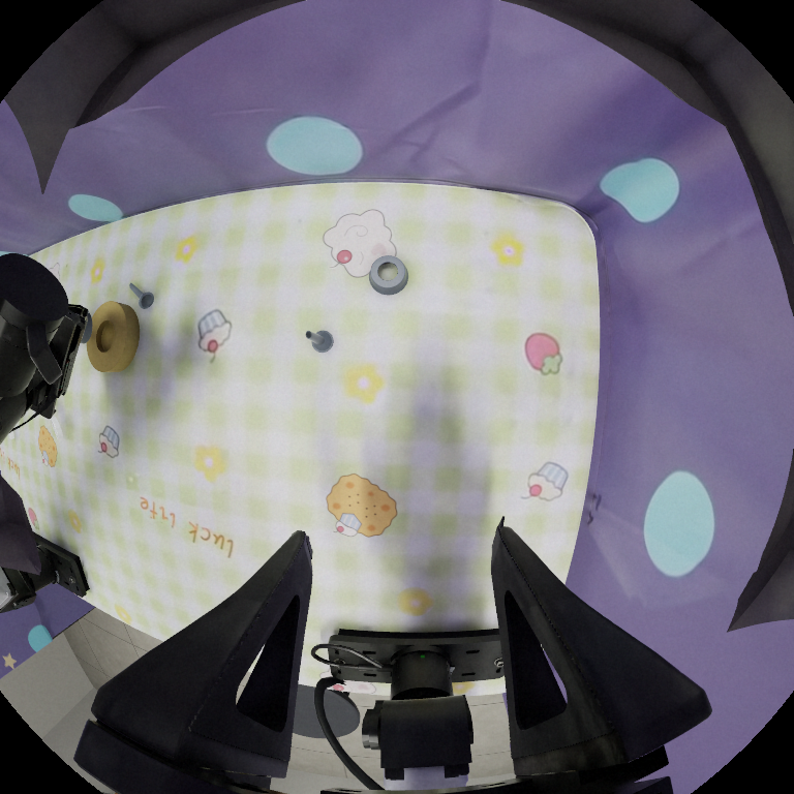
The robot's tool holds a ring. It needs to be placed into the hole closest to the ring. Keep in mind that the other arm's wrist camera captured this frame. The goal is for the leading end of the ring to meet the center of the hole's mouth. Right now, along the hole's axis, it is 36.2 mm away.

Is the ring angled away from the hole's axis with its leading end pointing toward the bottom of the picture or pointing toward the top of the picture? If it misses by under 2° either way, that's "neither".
Up

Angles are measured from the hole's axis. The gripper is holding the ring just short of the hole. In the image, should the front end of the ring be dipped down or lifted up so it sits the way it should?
down

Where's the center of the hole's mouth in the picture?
(104, 336)

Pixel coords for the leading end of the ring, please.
(84, 327)

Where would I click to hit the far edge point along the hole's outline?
(96, 334)

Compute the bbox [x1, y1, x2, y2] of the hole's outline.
[96, 320, 114, 352]

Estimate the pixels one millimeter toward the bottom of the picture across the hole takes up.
0.9

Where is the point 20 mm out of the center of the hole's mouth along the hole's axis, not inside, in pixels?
(92, 334)

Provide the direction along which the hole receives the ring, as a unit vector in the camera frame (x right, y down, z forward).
[0.03, -0.04, 1.00]

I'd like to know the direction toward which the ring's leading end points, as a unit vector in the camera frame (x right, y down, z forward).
[0.06, -0.16, 0.99]

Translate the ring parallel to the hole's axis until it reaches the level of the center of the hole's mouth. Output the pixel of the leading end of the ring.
(106, 330)
